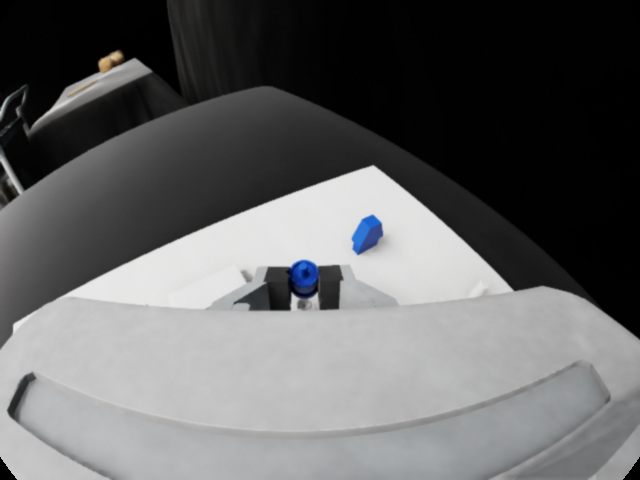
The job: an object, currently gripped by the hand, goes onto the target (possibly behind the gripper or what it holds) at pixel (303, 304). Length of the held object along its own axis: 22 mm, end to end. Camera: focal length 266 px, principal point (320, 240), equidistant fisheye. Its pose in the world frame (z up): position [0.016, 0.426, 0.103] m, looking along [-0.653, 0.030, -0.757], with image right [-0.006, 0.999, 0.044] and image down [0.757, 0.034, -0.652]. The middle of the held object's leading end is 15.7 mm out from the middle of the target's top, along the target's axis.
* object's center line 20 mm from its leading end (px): (303, 267)
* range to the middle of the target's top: 14.2 cm
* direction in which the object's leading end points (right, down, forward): [-0.03, 0.53, 0.85]
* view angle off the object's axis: 22.0 deg
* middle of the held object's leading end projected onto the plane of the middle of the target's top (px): (304, 300)
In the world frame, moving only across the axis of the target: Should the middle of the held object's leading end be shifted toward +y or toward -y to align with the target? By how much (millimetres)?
-y, 0.5 mm
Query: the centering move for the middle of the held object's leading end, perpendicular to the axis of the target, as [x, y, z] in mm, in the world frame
[2.3, -0.5, 0.0]
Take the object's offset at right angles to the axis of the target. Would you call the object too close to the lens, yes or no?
No
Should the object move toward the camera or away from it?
toward
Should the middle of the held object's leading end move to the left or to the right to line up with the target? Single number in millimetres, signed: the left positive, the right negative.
0.6
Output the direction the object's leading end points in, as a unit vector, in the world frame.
[-0.16, 0.01, -0.99]
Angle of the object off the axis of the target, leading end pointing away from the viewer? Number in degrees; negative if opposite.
8.9
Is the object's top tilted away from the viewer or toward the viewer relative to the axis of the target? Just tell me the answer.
toward
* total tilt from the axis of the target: 8.9 deg
